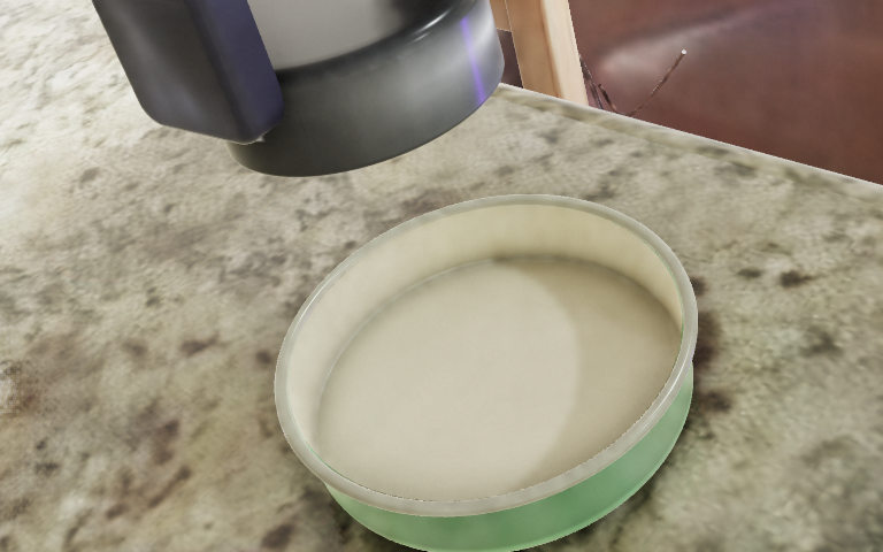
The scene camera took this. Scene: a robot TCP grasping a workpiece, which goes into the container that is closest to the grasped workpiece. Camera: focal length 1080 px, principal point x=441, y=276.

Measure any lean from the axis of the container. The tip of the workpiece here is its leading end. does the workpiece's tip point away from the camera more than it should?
no

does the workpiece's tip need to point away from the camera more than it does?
yes

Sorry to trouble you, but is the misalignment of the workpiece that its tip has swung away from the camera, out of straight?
No

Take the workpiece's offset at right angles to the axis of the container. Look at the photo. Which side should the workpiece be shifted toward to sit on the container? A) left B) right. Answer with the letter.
B

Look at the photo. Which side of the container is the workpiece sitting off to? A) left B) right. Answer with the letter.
A

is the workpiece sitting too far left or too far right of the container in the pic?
too far left

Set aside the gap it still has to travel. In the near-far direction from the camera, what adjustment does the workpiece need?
Move it farther from the camera.
